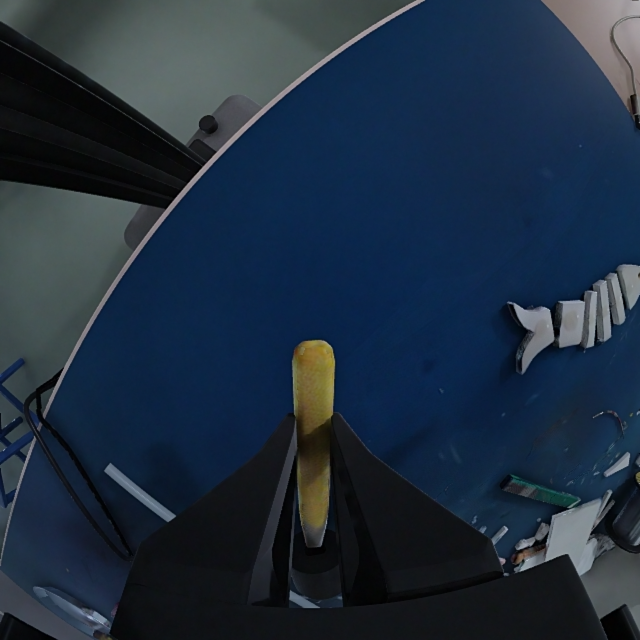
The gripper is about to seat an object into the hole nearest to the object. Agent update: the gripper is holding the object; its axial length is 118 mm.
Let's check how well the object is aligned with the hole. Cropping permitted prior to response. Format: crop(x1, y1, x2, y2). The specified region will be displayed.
crop(270, 490, 370, 590)
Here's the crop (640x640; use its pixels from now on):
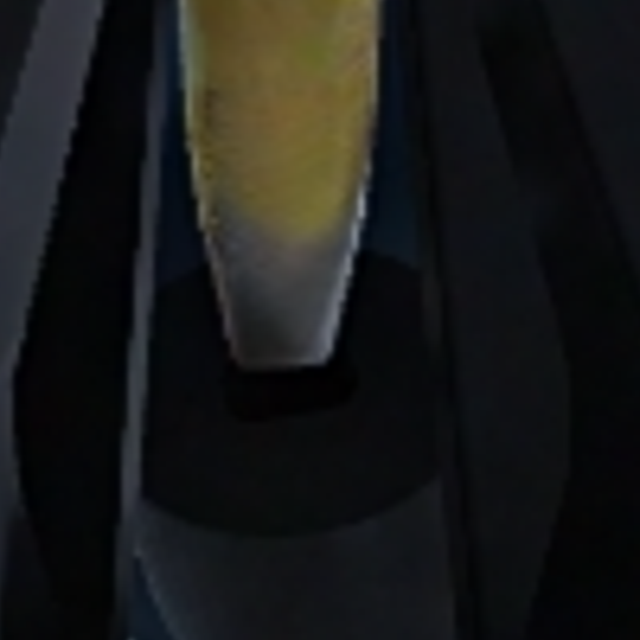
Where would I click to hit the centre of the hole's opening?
(288, 382)
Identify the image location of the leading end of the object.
(281, 348)
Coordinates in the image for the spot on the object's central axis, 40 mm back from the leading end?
(279, 80)
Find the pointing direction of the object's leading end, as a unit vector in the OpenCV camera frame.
[-0.01, 0.93, 0.37]
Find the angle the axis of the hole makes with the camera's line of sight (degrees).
37°
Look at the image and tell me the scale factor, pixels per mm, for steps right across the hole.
12.0
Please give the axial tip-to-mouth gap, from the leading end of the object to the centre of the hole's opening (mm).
5.8 mm
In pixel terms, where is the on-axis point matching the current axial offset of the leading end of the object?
(278, 343)
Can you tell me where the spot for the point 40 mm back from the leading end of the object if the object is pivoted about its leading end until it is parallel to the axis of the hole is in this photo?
(206, 20)
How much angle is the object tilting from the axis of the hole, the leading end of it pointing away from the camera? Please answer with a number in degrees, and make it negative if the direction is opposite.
+10
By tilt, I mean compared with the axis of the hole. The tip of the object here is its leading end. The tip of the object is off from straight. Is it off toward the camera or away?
away
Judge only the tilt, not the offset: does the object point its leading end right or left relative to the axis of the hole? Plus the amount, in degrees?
left, 6°
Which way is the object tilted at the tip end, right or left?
Left
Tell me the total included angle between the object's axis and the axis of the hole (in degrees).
11°
